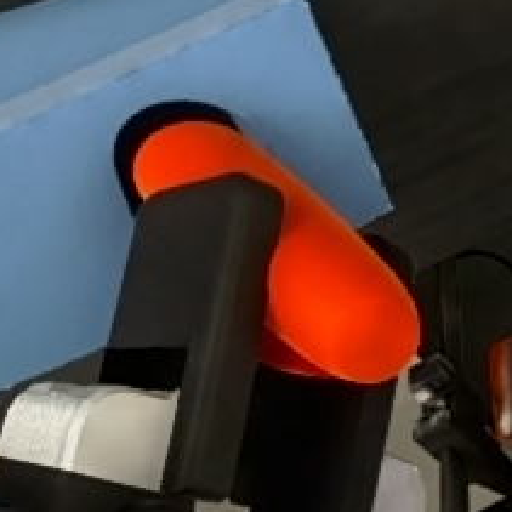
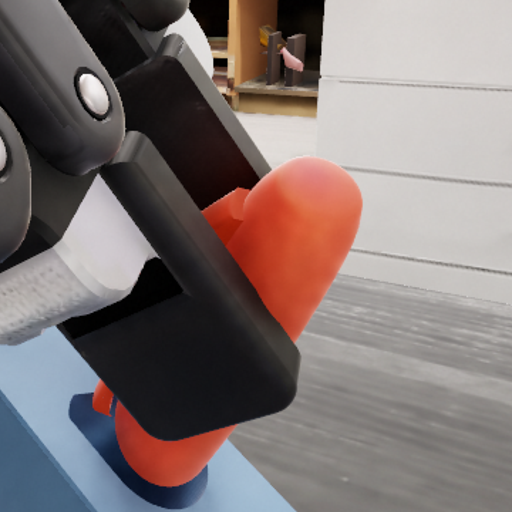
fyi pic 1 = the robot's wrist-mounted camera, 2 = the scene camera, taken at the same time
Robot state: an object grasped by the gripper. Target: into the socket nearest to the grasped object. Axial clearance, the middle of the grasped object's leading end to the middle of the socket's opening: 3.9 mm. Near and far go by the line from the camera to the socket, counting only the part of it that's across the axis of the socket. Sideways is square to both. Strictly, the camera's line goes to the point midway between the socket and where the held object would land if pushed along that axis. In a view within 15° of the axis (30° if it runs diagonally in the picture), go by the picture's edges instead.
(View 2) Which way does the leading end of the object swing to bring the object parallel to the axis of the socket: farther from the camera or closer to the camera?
closer

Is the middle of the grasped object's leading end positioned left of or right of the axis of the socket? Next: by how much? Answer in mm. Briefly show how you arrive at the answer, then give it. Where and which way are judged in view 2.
Leading end at (158, 422), socket at (147, 441)
Gap along the axis ≈ 3.9 mm
Pushed straight in, it lands at (146, 439)
Its miss has a component of 1.3 px left
Scale that way ≈ 6.31 px/mm
Offset = 1.3 / 6.31 = 0.2 mm
Answer: left, 0.2 mm
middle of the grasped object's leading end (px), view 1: (197, 178)
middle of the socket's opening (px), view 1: (196, 174)
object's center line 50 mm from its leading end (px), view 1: (372, 343)
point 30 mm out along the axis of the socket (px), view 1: (235, 213)
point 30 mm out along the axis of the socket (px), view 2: (246, 296)
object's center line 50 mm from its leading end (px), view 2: (312, 192)
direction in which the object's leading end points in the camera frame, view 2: [-0.30, 0.64, 0.71]
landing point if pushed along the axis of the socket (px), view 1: (193, 173)
